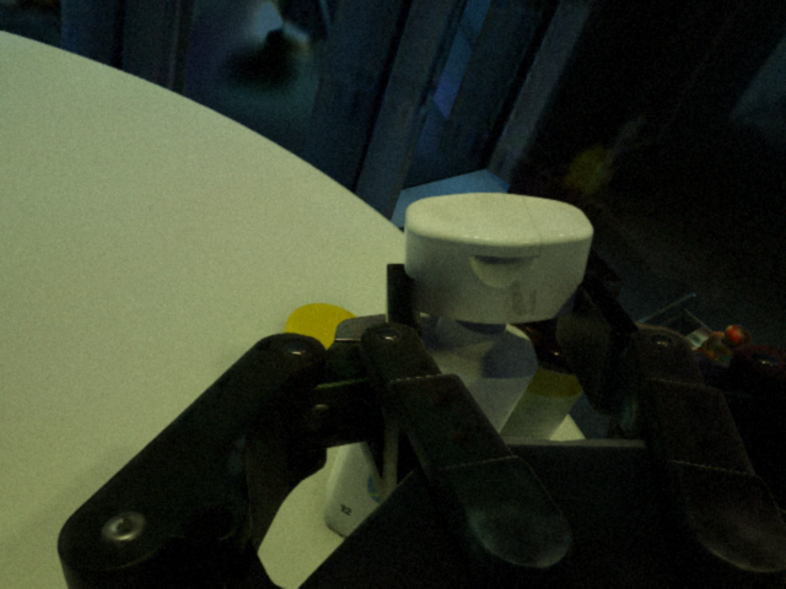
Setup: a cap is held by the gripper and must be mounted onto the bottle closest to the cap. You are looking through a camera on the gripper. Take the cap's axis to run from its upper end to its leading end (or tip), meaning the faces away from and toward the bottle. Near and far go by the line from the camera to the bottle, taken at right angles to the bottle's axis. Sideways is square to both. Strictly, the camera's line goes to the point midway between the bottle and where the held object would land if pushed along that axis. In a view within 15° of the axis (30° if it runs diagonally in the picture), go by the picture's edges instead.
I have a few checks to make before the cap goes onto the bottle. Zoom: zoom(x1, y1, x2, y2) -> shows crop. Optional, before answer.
zoom(350, 100, 650, 400)
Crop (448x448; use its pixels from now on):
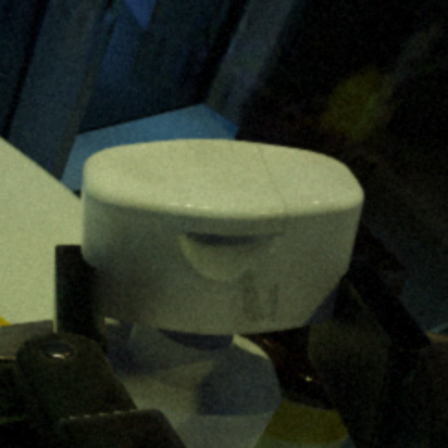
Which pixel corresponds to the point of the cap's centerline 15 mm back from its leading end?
[216, 215]
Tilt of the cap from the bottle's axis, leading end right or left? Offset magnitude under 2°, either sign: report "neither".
right
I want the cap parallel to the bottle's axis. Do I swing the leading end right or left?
left
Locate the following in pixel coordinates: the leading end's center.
[207, 289]
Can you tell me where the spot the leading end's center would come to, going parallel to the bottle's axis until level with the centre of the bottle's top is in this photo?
[188, 326]
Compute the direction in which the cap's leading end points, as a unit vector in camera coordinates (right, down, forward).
[-0.03, 0.85, 0.52]
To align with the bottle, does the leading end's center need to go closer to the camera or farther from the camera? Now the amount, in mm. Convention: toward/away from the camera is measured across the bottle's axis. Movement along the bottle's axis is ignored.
3.1 mm farther
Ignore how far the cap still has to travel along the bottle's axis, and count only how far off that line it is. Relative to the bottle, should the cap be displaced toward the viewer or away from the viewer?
Away from the viewer
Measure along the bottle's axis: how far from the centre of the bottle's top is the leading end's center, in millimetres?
9.3 mm
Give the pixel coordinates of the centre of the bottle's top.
[190, 316]
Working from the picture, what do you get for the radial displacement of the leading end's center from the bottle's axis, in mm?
3.2
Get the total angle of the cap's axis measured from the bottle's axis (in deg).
15.9
